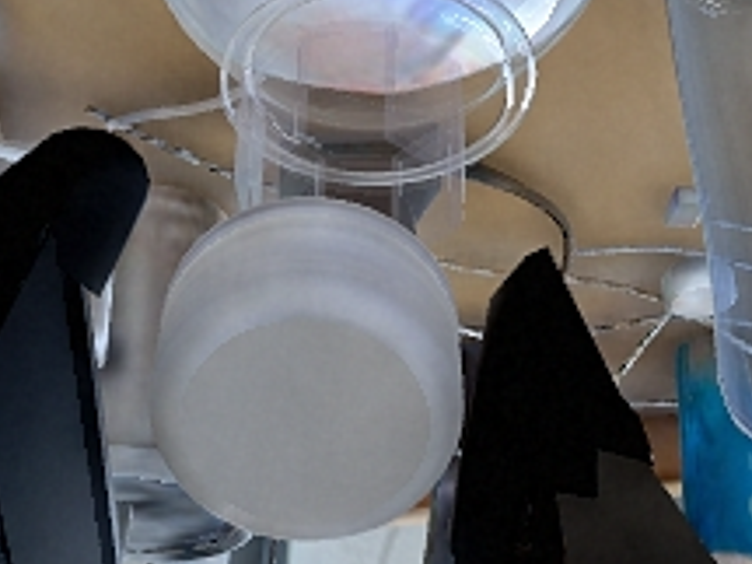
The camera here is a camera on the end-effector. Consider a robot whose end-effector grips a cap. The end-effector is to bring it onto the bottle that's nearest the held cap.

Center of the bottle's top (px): x=350, y=203
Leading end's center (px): x=309, y=329
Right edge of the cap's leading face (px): x=457, y=334
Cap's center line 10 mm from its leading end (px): x=307, y=382
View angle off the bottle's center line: 55°
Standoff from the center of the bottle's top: 11.6 mm
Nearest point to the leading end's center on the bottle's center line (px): x=346, y=301
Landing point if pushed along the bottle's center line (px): x=314, y=233
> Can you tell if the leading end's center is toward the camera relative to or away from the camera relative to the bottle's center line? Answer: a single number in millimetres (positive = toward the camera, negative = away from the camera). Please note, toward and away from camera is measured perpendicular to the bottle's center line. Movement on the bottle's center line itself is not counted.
-5.6
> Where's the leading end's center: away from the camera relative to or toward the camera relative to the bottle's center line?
Away
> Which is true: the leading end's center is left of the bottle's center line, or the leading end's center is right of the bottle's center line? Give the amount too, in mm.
3.6 mm left
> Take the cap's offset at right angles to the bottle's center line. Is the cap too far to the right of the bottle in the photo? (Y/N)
N
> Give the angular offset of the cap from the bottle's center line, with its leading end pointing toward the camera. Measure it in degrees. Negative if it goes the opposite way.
-29
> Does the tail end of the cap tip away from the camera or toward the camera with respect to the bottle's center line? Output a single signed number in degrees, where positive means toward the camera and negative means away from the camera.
29
